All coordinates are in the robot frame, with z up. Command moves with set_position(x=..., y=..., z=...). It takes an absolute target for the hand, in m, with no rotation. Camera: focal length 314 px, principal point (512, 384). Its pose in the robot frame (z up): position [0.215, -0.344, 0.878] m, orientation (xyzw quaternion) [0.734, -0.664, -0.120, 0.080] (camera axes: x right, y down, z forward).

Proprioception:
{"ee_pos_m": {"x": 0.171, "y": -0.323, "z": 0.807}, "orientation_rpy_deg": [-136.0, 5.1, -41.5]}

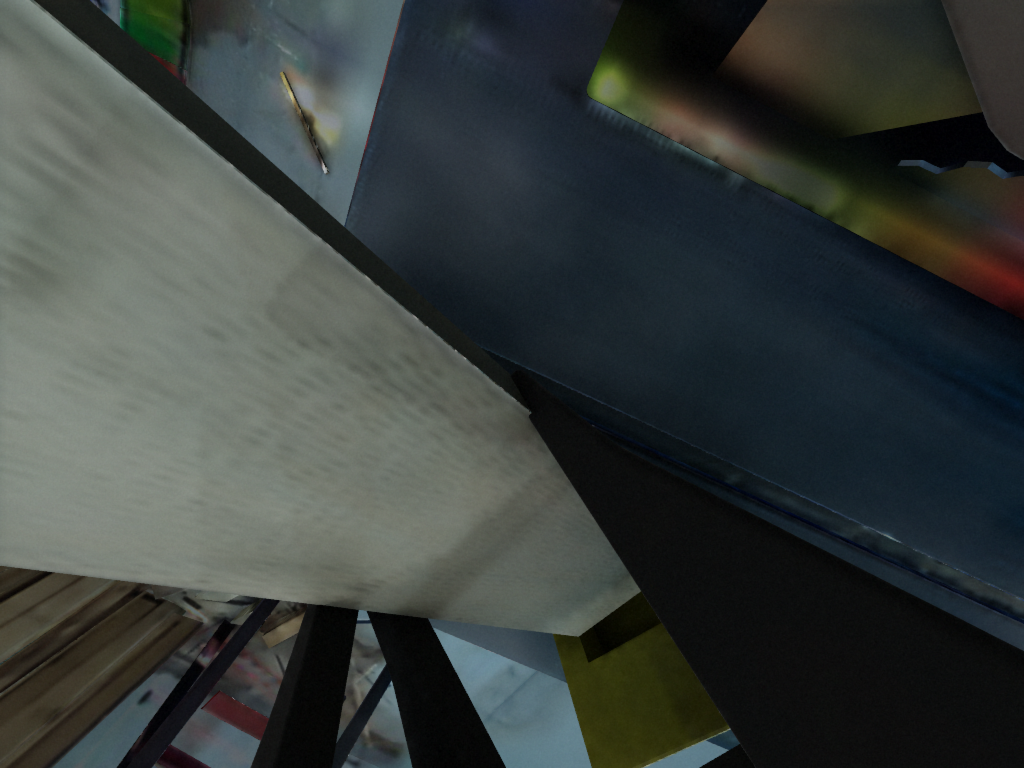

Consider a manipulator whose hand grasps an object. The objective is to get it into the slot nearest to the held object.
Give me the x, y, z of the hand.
{"x": 0.171, "y": -0.323, "z": 0.807}
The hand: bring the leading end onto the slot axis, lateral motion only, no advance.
set_position(x=0.168, y=-0.326, z=0.815)
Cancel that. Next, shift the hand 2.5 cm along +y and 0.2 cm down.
set_position(x=0.171, y=-0.298, z=0.805)
